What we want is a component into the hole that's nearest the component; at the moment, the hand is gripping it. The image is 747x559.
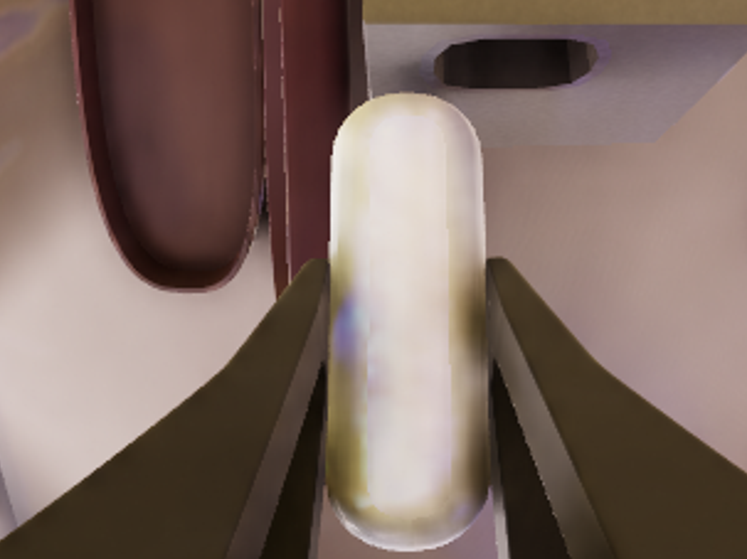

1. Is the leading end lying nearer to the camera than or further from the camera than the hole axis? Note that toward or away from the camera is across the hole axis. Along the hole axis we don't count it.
further
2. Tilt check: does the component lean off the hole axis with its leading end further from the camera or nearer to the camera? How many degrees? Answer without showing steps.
2° further
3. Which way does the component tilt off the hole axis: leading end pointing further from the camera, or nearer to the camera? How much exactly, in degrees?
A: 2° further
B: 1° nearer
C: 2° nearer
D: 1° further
A
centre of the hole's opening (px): (515, 65)
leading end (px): (406, 99)
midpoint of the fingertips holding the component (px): (407, 288)
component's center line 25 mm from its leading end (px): (407, 251)
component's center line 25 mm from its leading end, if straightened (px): (406, 252)
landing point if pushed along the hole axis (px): (405, 82)
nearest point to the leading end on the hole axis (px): (516, 82)
